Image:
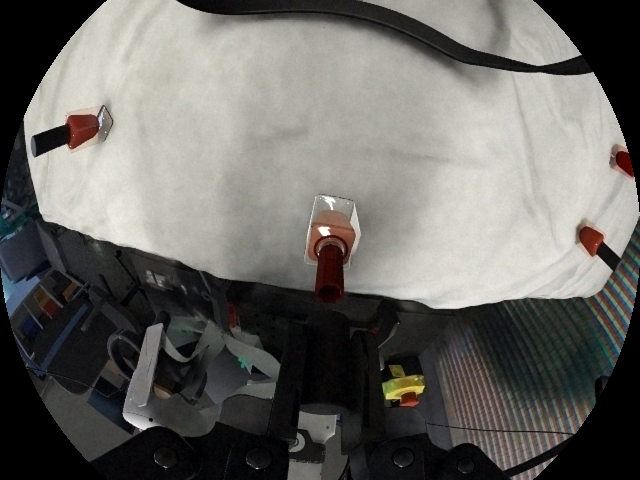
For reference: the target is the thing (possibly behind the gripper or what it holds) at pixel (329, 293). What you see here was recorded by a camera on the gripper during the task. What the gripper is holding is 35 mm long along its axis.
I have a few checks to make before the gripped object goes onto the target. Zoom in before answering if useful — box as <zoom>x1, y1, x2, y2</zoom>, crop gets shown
<zoom>230, 240, 440, 450</zoom>
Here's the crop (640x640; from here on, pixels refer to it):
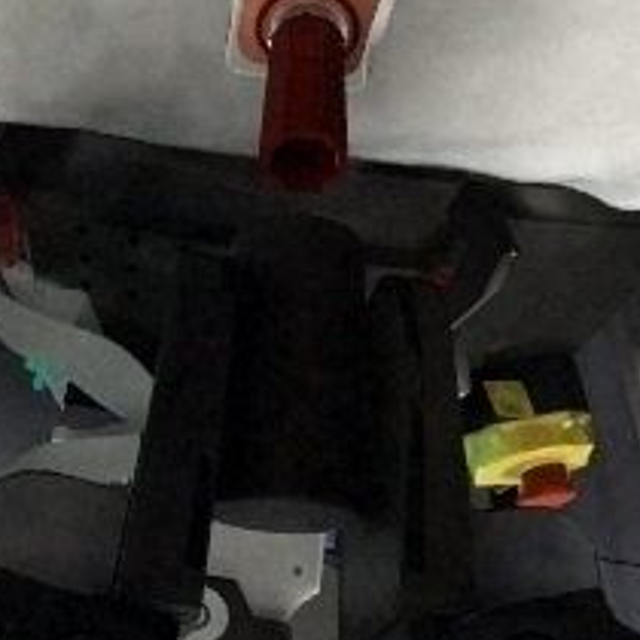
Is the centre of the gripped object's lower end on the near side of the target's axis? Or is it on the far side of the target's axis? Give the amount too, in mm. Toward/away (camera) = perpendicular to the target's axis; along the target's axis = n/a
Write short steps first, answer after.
Leading end at [298, 252], target at [303, 163]
Gap along the axis ≈ 11.9 mm
Pushed straight on, it lands at [301, 185]
Its miss has a component of 21.8 px to the far side
Scale that way ≈ 4.95 px/mm
Offset = 21.8 / 4.95 = 4.4 mm
Answer: Far side, 4.4 mm
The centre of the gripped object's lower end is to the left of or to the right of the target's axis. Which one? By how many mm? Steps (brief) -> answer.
Leading end at [298, 252], target at [303, 163]
Gap along the axis ≈ 11.9 mm
Pushed straight on, it lands at [301, 185]
Its miss has a component of 0.6 px left
Scale that way ≈ 7.28 px/mm
Offset = 0.6 / 7.28 = 0.1 mm
Answer: Left, 0.1 mm
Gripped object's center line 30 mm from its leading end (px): [283, 478]
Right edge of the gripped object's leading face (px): [365, 255]
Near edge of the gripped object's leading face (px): [300, 211]
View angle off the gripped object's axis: 54°
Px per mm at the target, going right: 7.4
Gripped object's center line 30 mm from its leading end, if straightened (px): [287, 477]
